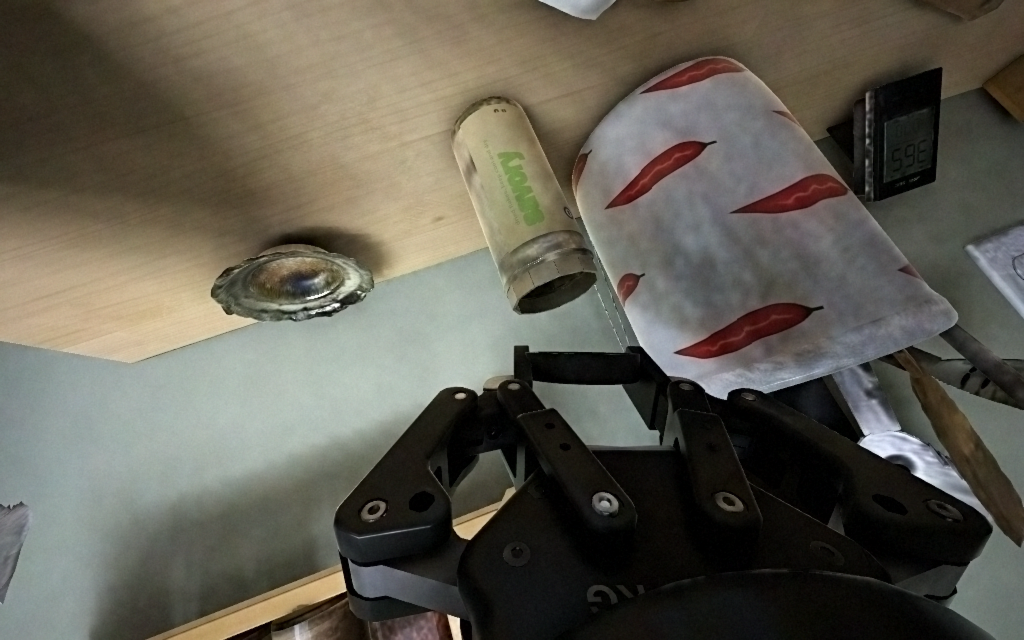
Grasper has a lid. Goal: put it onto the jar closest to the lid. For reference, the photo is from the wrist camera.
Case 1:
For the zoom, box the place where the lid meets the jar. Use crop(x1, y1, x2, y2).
crop(460, 220, 680, 440)
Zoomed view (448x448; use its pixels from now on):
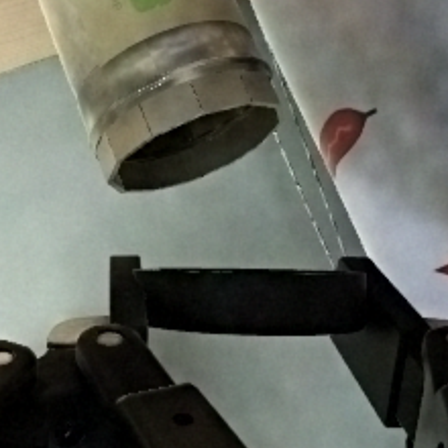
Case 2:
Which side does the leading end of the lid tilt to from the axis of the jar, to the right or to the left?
Right
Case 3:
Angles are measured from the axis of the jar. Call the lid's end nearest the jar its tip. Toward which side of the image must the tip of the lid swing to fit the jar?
Left
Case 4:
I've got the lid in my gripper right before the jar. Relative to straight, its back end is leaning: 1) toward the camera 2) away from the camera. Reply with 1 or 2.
2
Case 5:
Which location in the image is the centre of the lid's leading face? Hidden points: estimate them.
(245, 270)
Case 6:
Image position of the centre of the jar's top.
(196, 151)
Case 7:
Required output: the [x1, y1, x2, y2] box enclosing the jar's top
[109, 101, 284, 192]
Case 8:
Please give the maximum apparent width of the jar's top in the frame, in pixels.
190
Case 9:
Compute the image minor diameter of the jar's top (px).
59
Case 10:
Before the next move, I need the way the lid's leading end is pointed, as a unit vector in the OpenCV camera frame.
[0.01, -1.00, 0.07]
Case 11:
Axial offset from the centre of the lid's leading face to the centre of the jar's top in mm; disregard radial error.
30 mm
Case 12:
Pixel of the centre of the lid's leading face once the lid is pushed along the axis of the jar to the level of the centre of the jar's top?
(196, 151)
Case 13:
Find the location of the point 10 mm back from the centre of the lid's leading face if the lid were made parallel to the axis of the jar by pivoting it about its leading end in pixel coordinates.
(263, 312)
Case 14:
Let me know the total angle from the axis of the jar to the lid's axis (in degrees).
24
